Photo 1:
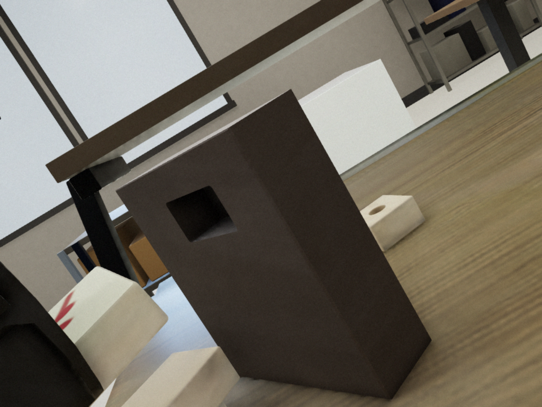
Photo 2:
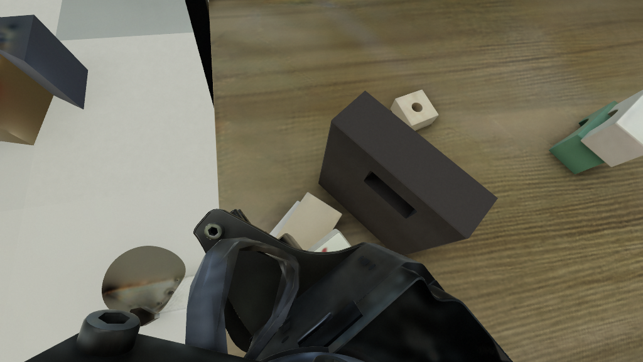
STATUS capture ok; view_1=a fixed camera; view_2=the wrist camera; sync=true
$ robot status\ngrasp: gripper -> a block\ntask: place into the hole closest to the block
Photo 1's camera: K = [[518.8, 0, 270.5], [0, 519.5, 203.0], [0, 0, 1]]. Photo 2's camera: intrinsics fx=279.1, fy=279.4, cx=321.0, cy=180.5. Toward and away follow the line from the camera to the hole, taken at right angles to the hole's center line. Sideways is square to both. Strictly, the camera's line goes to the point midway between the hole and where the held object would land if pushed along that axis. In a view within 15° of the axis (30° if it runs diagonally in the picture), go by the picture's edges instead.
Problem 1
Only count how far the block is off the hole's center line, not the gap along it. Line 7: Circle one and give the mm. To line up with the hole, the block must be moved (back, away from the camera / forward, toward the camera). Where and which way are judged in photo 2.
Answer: Forward, toward the camera, 4.7 mm
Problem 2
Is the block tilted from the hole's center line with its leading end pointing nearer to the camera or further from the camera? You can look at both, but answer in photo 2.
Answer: nearer
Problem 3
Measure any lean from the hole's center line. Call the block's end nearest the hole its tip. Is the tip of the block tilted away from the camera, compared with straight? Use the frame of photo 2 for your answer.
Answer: No
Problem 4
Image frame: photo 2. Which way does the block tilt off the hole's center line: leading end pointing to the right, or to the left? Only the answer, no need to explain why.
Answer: right
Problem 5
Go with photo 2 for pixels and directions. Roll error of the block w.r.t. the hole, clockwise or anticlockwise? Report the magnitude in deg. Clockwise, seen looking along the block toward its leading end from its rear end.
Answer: clockwise, 11°
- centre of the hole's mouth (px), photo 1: (199, 216)
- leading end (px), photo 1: (133, 288)
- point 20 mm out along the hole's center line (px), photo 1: (153, 249)
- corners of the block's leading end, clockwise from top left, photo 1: (96, 263), (139, 278), (173, 315), (128, 297)
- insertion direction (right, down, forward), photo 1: [0.63, -0.51, 0.59]
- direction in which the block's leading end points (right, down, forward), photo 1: [0.59, -0.67, 0.45]
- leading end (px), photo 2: (355, 250)
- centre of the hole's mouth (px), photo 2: (388, 195)
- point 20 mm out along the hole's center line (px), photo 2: (365, 220)
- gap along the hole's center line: 34.4 mm
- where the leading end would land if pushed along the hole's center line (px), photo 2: (395, 205)
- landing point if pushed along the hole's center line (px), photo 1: (216, 224)
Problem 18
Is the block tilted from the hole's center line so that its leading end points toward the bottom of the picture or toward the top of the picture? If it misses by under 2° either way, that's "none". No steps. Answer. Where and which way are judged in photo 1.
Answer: up
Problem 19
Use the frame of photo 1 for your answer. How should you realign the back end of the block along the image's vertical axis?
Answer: Tilt it up
